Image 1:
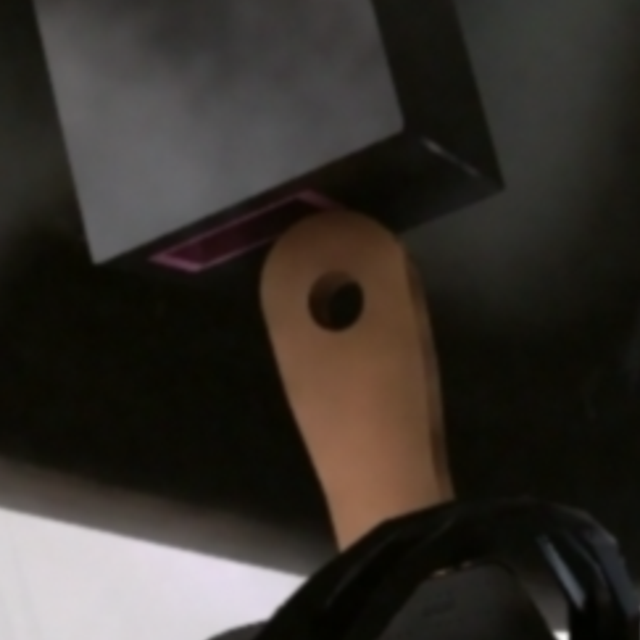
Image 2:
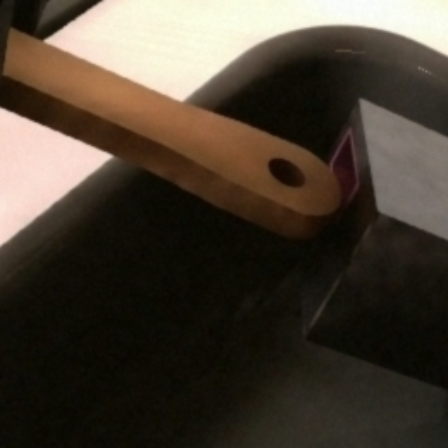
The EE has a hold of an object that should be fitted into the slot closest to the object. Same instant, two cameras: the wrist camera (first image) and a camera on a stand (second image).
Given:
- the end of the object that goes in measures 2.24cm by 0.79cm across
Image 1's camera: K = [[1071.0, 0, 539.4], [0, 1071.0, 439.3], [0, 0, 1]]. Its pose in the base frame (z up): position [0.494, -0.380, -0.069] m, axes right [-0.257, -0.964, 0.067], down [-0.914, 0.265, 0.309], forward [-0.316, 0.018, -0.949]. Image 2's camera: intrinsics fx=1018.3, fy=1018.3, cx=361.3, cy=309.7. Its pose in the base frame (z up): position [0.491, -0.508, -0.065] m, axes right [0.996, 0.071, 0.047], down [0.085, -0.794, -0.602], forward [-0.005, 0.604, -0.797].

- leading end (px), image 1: [324, 220]
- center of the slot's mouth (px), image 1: [247, 233]
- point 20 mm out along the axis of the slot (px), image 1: [279, 361]
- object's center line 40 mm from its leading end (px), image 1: [388, 480]
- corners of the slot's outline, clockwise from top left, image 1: [163, 254], [296, 197], [331, 211], [203, 265]
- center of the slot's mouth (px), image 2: [343, 173]
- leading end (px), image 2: [334, 208]
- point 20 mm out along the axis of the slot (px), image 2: [263, 140]
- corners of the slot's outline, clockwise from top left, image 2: [349, 133], [356, 183], [337, 216], [331, 165]
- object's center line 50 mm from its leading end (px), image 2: [118, 116]
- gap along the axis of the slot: 1.2 mm
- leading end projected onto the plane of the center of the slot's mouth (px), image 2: [339, 210]
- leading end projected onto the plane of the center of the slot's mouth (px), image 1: [322, 212]
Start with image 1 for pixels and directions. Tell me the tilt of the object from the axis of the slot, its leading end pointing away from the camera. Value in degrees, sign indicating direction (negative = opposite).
1
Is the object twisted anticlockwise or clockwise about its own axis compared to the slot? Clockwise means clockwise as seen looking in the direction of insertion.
clockwise
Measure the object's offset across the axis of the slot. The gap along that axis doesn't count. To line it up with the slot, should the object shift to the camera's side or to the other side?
the other side
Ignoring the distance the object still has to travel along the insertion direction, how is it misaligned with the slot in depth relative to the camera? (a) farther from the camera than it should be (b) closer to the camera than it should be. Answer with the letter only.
b
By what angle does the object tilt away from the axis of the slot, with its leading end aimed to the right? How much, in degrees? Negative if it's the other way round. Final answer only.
0
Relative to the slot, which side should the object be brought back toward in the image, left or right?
Left
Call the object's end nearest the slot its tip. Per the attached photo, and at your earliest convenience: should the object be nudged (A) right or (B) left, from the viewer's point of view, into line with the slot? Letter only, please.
B
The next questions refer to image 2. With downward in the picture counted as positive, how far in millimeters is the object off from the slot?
+8.0 mm
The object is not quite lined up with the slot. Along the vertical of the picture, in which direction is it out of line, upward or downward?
Downward
